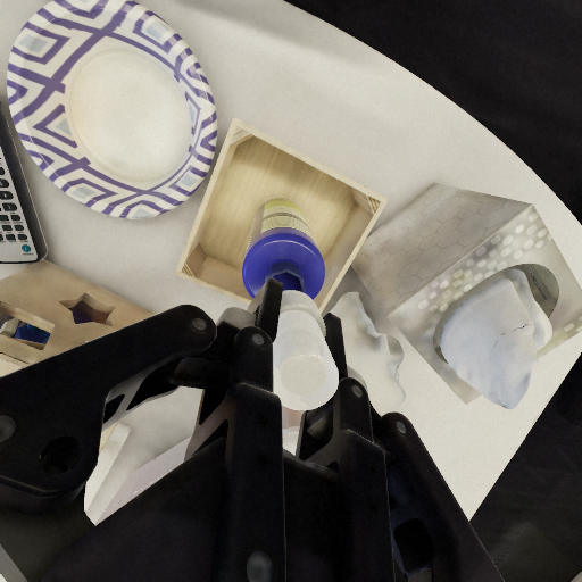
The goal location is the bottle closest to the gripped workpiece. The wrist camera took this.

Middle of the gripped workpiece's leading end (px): [289, 318]
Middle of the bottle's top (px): [285, 288]
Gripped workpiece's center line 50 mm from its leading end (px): [305, 381]
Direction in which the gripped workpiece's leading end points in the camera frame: [-0.11, -0.32, 0.94]
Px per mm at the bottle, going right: 1.8
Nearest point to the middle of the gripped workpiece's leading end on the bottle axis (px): [288, 318]
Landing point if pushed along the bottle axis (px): [286, 288]
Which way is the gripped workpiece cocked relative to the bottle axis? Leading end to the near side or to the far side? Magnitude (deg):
Far side, 5.5°
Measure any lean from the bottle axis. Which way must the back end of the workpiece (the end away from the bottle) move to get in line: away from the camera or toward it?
Away from the camera
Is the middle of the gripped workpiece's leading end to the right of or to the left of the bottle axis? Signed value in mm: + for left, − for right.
-0.4
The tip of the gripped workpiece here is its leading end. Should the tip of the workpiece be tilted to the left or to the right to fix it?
The tip should be tilted to the right.
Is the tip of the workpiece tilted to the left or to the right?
The tip is tilted to the left.
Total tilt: 6.4°
